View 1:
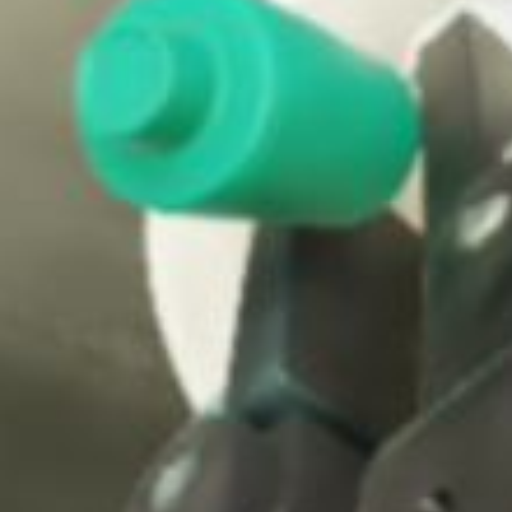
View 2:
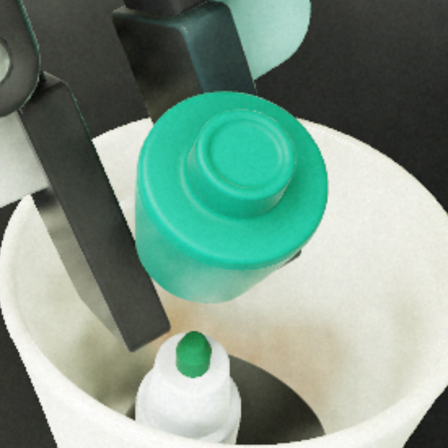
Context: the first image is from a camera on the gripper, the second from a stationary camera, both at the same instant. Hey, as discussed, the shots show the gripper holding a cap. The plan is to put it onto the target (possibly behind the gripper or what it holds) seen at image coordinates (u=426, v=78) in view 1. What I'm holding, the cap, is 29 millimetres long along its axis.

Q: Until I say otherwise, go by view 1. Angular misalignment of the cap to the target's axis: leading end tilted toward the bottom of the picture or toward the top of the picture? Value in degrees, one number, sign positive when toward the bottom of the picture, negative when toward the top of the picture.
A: 25

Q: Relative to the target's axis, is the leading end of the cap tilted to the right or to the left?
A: right

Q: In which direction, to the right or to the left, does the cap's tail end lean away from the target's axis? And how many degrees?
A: left, 13 degrees

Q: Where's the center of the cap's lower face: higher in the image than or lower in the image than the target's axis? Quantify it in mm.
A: lower, 0.4 mm

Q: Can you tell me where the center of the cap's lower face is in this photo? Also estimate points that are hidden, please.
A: [343, 137]

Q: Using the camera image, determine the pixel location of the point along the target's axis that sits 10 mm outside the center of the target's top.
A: [389, 104]

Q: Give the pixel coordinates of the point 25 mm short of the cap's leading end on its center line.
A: [149, 79]

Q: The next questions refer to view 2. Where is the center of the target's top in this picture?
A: [194, 338]

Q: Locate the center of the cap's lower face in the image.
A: [200, 242]

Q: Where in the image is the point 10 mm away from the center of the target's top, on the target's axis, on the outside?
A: [195, 294]

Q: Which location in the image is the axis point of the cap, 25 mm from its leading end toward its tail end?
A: [243, 172]

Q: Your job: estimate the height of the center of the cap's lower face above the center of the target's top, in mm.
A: 19.7 mm

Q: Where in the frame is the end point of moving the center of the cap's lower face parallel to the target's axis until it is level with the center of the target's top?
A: [198, 336]

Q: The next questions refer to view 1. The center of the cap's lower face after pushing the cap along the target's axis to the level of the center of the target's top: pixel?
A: [421, 81]

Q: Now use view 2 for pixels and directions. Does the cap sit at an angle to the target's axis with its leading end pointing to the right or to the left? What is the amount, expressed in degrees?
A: left, 9 degrees

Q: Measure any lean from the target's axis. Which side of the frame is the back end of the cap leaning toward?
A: Right
